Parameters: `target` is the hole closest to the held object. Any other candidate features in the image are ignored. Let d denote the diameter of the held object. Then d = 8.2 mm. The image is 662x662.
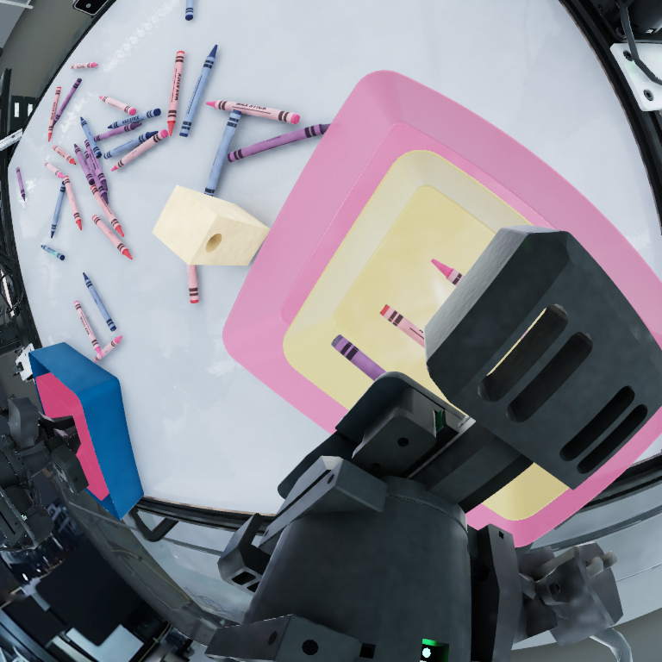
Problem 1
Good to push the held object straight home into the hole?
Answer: Not yet. Tilt the held object's tail end 4.4° away from the camera, pivoting on its leading end. Shift the held object 3 mm towards the camera. Then guide it straight in.
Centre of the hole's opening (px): [213, 242]
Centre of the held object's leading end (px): [335, 339]
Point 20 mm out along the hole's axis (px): [236, 261]
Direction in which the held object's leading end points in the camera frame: [-0.76, -0.63, 0.16]
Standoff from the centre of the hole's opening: 93 mm
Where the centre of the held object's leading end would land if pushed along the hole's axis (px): [216, 244]
